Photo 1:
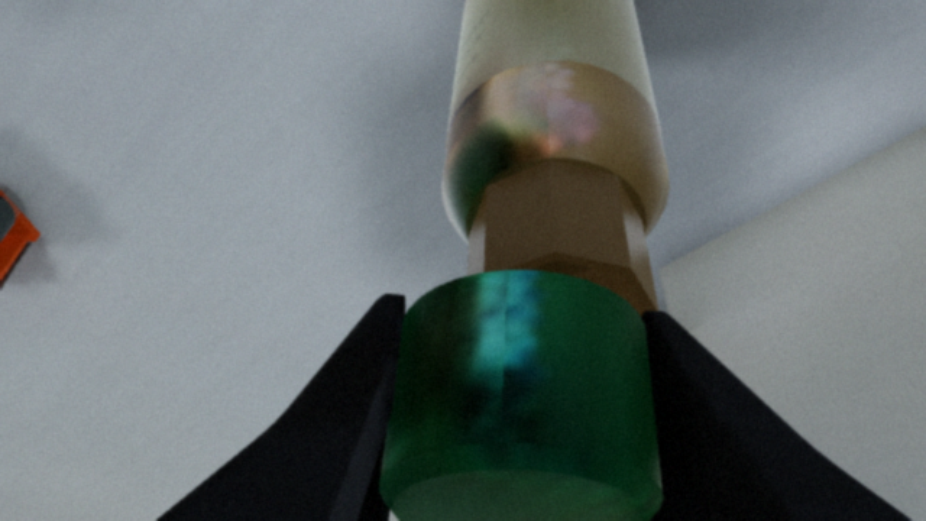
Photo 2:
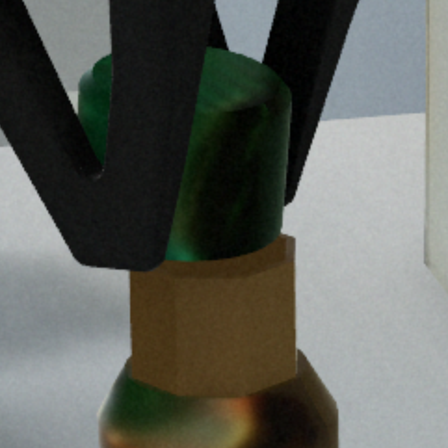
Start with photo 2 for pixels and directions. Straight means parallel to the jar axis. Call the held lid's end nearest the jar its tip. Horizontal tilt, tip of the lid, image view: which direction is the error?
Left
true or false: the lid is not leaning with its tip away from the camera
false
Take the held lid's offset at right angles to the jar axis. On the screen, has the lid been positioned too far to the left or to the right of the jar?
It has been positioned too far to the left.
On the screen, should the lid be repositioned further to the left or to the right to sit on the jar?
It should be repositioned further to the right.
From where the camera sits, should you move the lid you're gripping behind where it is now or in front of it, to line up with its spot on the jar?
Behind
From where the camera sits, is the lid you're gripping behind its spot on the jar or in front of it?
In front
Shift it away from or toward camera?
Away
